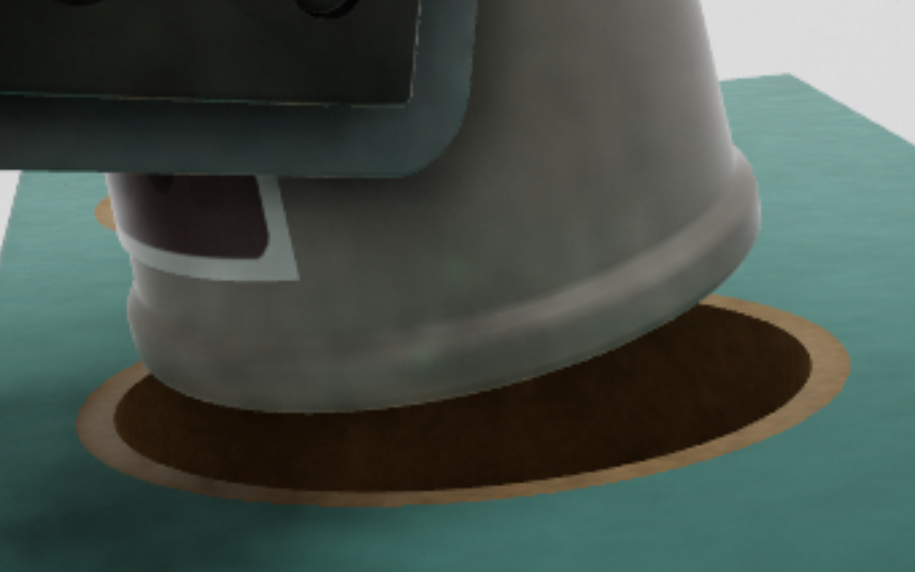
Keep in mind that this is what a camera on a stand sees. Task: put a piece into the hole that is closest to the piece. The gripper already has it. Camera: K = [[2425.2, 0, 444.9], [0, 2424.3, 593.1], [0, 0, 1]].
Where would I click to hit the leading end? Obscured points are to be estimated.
(447, 282)
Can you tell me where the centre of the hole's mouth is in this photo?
(460, 379)
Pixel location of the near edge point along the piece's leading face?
(462, 404)
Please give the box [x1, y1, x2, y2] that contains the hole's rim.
[113, 292, 811, 491]
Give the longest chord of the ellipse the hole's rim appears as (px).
700 px
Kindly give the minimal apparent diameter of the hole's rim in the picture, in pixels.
191 px
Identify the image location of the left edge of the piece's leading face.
(138, 343)
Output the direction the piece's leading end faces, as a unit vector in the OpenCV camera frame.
[0.20, 0.87, 0.45]
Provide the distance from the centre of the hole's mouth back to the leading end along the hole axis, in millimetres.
7 mm
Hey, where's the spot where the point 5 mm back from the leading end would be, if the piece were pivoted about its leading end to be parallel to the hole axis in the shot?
(441, 211)
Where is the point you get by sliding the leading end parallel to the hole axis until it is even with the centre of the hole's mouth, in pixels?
(455, 378)
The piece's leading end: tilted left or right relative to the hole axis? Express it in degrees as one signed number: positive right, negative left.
7
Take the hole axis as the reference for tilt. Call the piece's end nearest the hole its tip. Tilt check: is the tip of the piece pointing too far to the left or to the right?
right
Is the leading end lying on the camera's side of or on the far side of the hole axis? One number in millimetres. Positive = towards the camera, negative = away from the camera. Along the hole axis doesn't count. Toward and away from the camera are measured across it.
0
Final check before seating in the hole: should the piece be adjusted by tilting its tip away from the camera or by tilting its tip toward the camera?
It should be adjusted by tilting its tip 7° toward the camera.
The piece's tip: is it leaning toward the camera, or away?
away
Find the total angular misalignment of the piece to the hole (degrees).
9 degrees
